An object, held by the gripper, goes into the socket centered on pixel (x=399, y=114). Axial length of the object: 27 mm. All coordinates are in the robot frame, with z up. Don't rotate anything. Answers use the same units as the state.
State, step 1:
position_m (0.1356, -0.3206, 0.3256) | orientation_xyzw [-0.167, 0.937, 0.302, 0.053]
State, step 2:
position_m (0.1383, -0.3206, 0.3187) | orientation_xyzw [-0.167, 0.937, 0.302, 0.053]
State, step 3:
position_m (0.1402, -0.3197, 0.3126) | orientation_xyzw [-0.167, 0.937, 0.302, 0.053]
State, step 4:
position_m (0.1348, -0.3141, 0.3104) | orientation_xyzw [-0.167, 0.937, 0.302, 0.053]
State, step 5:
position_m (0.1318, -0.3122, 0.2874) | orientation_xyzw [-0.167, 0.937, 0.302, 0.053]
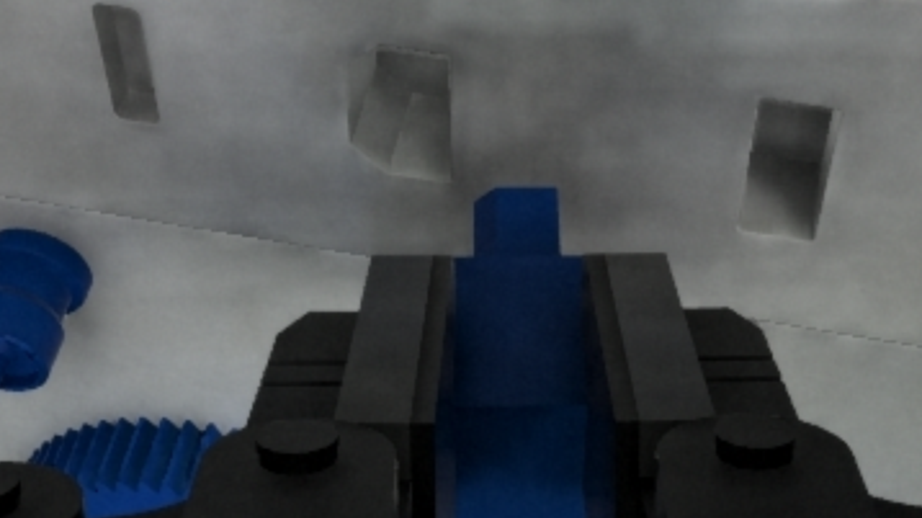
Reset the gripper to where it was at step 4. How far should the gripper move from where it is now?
(0.0030, -0.0019, 0.0230)
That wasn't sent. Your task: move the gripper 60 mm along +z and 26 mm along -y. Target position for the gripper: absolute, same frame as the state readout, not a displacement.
(0.1318, -0.3382, 0.3474)
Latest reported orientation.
[-0.167, 0.937, 0.302, 0.053]
